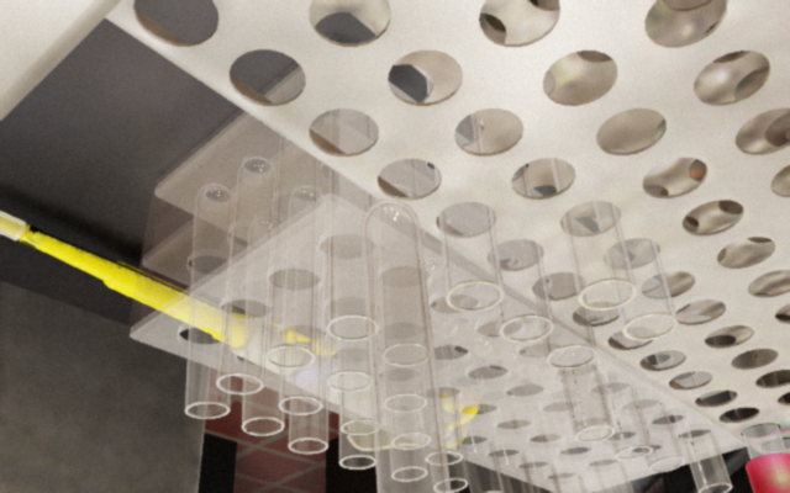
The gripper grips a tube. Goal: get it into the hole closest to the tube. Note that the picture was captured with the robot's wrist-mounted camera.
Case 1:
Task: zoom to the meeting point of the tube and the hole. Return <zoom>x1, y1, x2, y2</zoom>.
<zoom>230, 100, 530, 400</zoom>
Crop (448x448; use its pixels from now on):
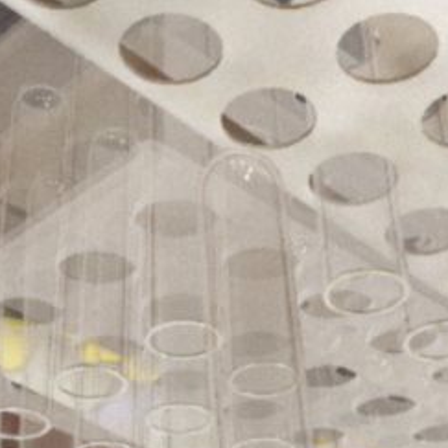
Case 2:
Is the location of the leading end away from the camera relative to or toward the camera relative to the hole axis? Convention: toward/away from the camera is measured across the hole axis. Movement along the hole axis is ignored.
Away
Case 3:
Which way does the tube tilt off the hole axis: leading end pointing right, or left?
Left
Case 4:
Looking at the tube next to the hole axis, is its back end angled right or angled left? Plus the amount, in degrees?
2 degrees right
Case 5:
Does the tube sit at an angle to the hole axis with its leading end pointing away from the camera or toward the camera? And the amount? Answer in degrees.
0 degrees
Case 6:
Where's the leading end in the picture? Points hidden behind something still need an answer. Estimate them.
[236, 157]
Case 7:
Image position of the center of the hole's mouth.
[268, 119]
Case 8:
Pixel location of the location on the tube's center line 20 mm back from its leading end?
[248, 283]
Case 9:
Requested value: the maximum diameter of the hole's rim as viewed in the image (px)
97
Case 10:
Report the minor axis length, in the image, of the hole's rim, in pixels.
62
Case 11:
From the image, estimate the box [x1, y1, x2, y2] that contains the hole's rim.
[220, 87, 317, 150]
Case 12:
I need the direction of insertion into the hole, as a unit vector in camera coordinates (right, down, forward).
[-0.04, -0.81, 0.58]
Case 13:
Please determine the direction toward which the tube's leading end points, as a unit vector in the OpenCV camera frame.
[-0.08, -0.81, 0.58]
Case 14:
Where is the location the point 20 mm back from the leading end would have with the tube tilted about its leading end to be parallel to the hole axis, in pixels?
[242, 283]
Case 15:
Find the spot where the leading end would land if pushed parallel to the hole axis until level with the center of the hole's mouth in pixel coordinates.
[235, 137]
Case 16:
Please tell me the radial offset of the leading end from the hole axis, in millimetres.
5.6
